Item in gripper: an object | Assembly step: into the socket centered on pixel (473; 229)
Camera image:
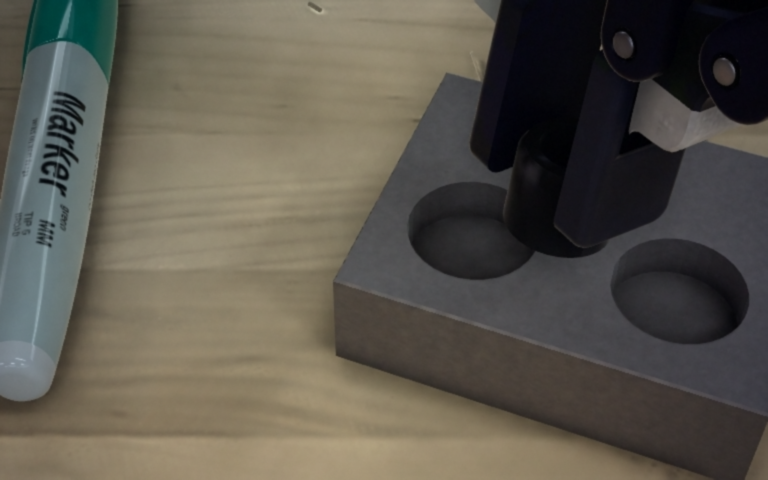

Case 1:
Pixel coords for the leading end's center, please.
(557, 221)
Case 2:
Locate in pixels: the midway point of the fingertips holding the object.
(566, 182)
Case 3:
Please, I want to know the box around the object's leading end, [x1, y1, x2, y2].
[503, 186, 611, 257]
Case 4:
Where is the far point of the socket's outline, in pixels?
(480, 181)
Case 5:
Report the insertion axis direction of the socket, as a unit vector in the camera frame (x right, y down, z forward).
[0.00, 0.66, 0.75]
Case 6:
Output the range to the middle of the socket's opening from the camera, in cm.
26.4 cm
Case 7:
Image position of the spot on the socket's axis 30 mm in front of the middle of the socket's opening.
(482, 119)
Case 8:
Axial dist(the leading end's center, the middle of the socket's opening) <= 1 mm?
no
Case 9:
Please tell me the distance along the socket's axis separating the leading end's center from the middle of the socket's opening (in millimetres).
13.2 mm
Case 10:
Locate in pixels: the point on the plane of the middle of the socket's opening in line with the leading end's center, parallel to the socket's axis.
(550, 266)
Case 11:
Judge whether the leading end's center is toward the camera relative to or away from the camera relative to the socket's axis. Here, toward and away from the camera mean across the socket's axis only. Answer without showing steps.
toward
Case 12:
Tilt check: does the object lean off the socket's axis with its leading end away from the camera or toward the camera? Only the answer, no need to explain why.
toward
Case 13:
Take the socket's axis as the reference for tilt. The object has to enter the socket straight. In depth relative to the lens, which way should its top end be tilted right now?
Toward the lens
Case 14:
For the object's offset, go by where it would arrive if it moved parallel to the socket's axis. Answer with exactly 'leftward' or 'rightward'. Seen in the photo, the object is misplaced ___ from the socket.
rightward
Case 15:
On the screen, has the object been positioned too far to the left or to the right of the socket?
It has been positioned too far to the right.
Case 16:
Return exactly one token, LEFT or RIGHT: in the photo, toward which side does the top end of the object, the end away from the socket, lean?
RIGHT
